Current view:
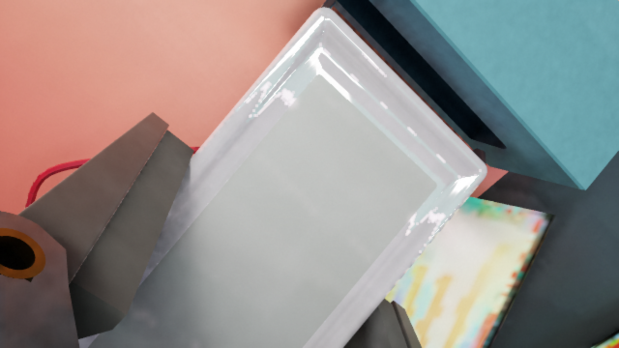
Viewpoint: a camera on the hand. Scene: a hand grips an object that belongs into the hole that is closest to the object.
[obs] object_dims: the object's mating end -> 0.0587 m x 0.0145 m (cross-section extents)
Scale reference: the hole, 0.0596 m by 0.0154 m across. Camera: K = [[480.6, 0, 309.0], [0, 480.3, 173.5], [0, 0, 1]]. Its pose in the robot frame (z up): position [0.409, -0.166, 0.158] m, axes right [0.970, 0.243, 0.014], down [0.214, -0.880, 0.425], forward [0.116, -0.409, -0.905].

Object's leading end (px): [413, 80]
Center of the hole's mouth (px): [419, 71]
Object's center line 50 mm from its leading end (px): [281, 237]
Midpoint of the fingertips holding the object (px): [262, 242]
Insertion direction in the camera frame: [0.65, -0.76, 0.03]
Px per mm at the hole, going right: 4.0
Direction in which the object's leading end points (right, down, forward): [0.64, -0.77, 0.01]
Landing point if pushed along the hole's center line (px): [424, 67]
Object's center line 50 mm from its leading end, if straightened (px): [280, 237]

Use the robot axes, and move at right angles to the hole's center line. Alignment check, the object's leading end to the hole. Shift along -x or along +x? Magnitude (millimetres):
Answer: +x, 0.3 mm

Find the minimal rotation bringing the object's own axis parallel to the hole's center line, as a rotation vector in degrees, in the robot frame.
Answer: [-1, 0, -1]

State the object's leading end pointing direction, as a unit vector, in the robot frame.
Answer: [0.46, 0.83, -0.32]

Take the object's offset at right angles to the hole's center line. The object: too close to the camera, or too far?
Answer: Too close

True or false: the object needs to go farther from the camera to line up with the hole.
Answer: True

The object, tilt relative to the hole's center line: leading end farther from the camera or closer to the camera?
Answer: Closer

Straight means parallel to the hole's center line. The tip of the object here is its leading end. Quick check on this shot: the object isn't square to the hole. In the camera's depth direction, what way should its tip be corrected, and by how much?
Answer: Away from the camera, 2°
